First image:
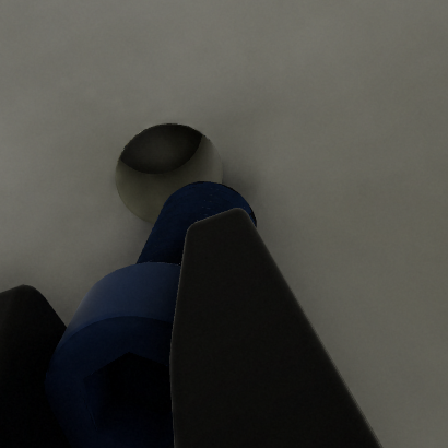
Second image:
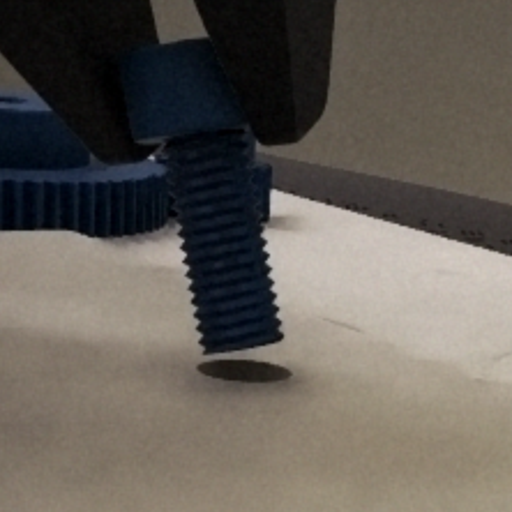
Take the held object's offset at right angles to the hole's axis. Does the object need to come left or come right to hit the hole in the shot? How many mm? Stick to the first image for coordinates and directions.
Left, 2 mm
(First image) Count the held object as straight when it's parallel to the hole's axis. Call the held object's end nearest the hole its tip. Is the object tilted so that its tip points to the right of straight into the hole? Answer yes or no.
yes
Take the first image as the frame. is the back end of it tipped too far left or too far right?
left
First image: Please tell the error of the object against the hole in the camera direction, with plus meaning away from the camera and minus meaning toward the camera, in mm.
+4 mm
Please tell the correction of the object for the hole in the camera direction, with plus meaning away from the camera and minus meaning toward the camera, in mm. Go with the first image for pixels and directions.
-4 mm
